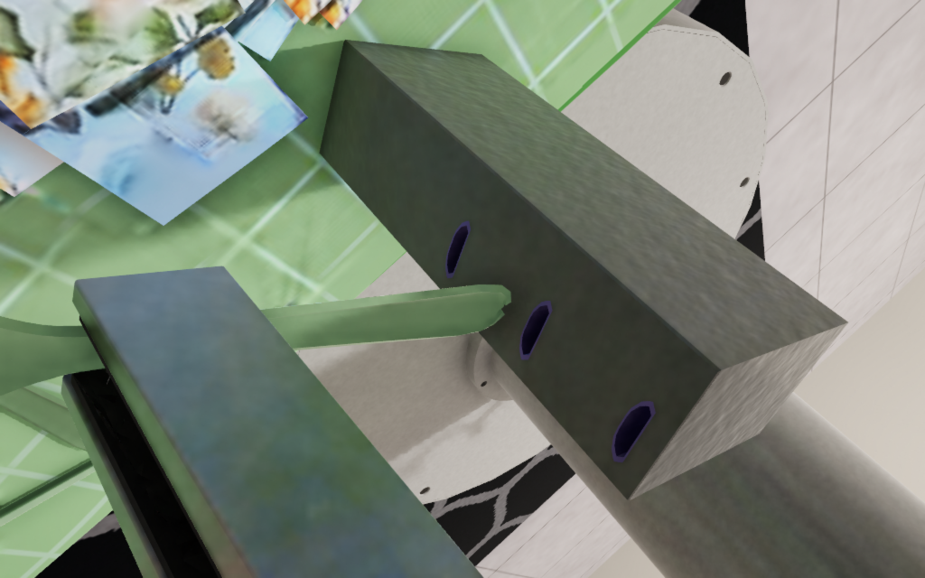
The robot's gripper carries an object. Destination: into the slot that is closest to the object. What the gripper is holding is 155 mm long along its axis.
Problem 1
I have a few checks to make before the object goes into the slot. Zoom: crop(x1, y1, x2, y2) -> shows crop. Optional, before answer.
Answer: crop(320, 140, 610, 430)
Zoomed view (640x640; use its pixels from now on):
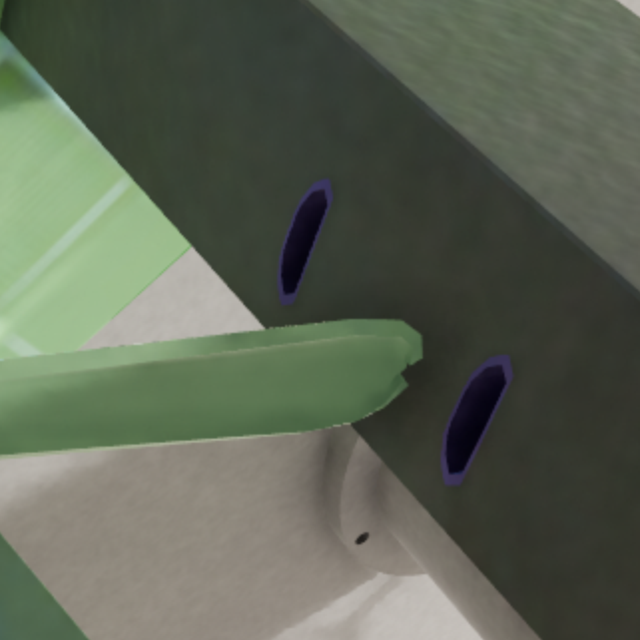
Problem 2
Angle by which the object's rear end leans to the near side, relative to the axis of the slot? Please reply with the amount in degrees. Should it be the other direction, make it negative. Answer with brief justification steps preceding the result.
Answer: If it were straight, the object would be seen about 48° from end-on
It's seen about 45° from end-on
Its rear end leans 48 - 45 = 3° to the near side, so its leading end points to the far side
So: 3
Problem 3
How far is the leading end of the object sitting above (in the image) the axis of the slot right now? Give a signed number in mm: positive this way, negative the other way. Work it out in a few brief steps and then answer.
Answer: Leading end at (408,365), slot at (471,417)
Gap along the axis ≈ 9.0 mm
Pushed straight in, it lands at (466,353)
Its miss has a component of 62.9 px toward the top of the picture
Scale that way ≈ 8.86 px/mm
Offset = 62.9 / 8.86 = 7.1 mm
So: 7.1
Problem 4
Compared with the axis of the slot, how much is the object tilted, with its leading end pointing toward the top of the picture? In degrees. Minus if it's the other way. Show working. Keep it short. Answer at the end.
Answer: Leading end at (408,365)
30 mm back along its center line: (188,387)
If it were straight, that would be at (182,409)
The difference has a component of 19.6 px toward the top of the picture
At about 10.36 px/mm, that's 19.6 / 10.36 = 1.9 mm
Its rear end leans asin(1.9 / 30) = 4° that way, so its leading end points toward the bottom of the picture
So: -4
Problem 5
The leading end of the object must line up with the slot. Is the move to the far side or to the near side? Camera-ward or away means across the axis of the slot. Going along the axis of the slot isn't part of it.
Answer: far side
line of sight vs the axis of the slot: 46 degrees
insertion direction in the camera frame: [0.77, -0.13, 0.62]
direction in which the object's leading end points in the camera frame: [0.75, -0.06, 0.66]
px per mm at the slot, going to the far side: 6.1
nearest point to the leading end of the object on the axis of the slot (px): (413,430)
